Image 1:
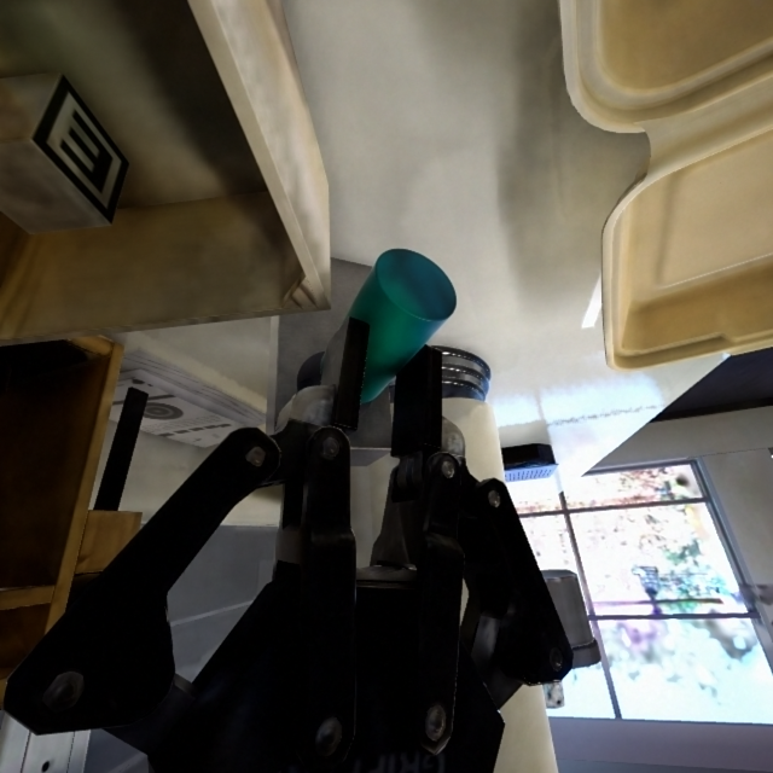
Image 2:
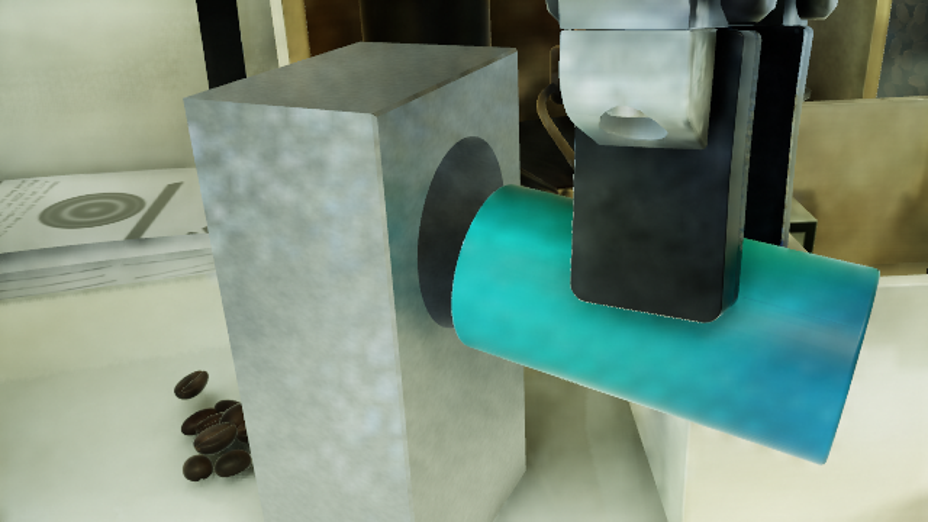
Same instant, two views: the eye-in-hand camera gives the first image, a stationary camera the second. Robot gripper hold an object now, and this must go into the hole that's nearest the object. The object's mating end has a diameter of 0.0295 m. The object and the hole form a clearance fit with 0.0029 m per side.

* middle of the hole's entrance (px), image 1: (336,385)
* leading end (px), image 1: (352,373)
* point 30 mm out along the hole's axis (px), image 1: (358,355)
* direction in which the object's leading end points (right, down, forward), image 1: [-0.42, 0.46, 0.78]
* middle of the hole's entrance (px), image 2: (465,233)
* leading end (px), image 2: (492,265)
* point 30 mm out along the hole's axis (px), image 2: (626,257)
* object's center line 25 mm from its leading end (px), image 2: (629,304)
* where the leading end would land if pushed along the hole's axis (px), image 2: (453,259)
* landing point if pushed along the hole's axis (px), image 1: (347,380)

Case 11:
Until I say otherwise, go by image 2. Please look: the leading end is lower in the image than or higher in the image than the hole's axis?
lower

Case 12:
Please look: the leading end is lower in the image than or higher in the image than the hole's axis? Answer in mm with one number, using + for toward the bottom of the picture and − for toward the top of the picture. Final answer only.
5.0

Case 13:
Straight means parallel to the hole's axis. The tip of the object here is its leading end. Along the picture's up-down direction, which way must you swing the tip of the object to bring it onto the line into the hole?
Downward

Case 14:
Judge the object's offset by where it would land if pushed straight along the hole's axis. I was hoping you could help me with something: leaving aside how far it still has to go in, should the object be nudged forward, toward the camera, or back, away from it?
back

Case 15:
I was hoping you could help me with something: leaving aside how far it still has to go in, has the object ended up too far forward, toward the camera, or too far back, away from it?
forward

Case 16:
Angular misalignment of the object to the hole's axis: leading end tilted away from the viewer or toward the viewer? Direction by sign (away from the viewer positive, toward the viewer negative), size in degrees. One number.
0.3
